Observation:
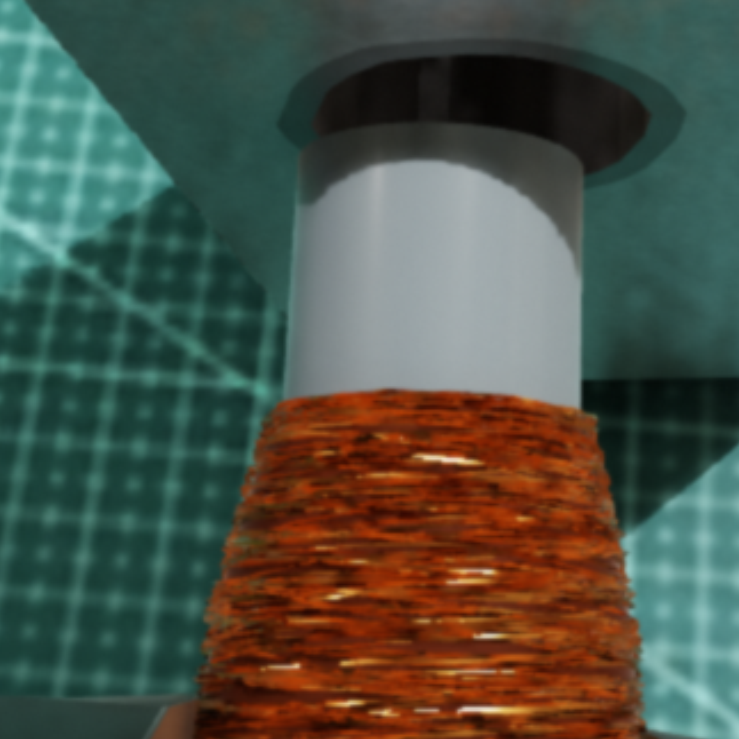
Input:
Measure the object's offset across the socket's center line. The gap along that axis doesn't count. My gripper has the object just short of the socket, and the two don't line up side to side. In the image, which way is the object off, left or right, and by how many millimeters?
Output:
Left, 3.4 mm
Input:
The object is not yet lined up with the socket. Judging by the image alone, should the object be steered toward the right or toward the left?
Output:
Toward the right
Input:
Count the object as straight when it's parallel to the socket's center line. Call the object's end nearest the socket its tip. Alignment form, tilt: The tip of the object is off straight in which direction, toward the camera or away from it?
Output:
The tip is off straight by 5° toward the camera.
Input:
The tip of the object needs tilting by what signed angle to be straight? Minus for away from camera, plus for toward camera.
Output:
-5°
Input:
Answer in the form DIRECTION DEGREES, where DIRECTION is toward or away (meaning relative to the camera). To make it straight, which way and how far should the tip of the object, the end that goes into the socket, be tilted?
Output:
away 5
